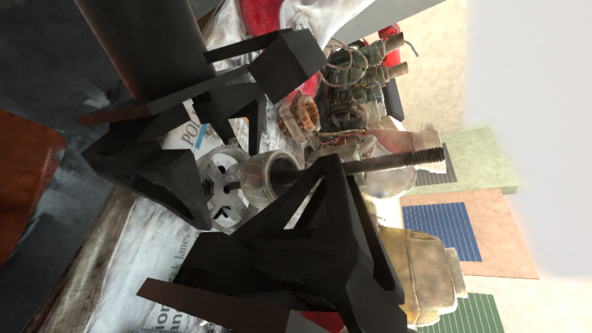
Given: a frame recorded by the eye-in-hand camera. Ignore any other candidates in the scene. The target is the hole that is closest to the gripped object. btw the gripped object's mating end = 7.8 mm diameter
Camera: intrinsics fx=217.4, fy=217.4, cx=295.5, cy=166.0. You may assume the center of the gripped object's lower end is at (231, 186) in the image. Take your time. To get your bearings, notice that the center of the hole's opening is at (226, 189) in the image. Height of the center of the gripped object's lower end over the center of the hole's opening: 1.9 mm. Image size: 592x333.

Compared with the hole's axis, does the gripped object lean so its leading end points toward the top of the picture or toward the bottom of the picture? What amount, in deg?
Up, 1°

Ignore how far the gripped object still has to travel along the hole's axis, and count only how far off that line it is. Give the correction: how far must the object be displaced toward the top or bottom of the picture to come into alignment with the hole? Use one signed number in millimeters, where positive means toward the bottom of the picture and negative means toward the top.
+2 mm

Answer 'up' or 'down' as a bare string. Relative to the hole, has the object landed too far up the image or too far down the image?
up

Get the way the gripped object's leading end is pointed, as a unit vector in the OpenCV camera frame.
[-0.78, 0.15, 0.60]

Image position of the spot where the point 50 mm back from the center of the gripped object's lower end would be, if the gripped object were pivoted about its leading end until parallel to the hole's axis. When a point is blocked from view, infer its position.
(274, 178)

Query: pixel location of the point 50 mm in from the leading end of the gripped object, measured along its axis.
(268, 180)

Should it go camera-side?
Yes.

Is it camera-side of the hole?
No.

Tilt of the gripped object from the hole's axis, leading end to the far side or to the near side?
Far side

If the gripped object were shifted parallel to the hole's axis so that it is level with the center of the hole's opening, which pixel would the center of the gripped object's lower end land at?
(230, 186)
